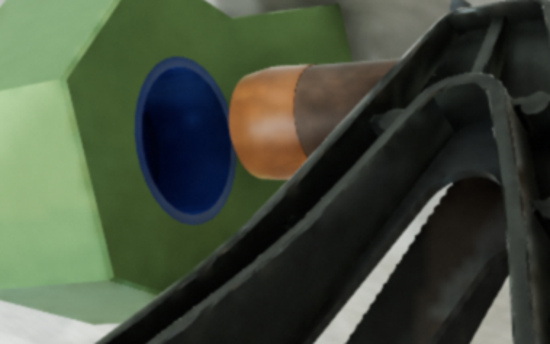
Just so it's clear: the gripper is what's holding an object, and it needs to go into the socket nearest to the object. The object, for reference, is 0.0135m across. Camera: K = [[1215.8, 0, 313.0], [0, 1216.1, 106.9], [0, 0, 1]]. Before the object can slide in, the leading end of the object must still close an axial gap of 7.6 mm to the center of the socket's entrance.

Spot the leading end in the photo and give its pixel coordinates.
[247, 127]

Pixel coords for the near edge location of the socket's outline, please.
[142, 147]

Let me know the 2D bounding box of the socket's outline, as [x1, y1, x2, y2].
[141, 66, 230, 214]

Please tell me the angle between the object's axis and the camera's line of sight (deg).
56.9°

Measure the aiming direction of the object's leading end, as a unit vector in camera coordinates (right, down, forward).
[-0.86, 0.12, 0.50]

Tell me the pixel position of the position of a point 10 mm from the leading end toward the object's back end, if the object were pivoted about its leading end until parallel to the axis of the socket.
[317, 116]

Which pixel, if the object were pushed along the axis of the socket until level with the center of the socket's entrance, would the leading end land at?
[196, 135]

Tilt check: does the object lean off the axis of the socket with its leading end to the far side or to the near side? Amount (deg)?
Far side, 0.1°

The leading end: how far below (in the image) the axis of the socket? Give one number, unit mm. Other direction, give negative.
-0.4

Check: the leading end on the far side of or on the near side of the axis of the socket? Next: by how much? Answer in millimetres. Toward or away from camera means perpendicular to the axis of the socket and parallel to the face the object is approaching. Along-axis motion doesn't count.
Far side, 1.8 mm

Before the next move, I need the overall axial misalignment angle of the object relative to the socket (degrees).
0.7°
